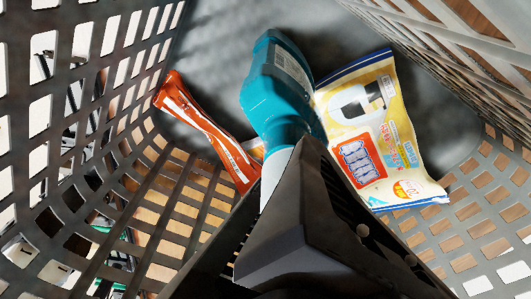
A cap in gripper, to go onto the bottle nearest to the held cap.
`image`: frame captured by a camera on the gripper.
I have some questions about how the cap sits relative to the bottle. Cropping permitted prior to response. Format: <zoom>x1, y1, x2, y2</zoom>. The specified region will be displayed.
<zoom>250, 100, 360, 210</zoom>
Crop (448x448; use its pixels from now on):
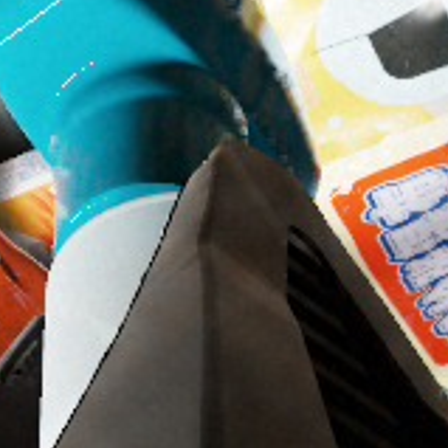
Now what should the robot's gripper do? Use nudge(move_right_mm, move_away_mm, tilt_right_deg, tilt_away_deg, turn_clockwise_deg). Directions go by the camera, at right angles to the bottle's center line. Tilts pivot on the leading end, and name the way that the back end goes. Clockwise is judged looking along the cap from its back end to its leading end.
nudge(-3.1, -0.4, -2, -4, 0)
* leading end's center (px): (177, 287)
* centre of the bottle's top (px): (151, 267)
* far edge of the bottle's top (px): (154, 338)
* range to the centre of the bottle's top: 13.3 cm
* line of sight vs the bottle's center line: 41°
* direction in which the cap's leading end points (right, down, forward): [0.01, -0.66, 0.75]
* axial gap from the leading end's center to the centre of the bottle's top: 4 mm
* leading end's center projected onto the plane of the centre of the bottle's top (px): (176, 268)
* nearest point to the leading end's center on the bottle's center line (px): (152, 286)
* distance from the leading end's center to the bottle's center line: 3 mm
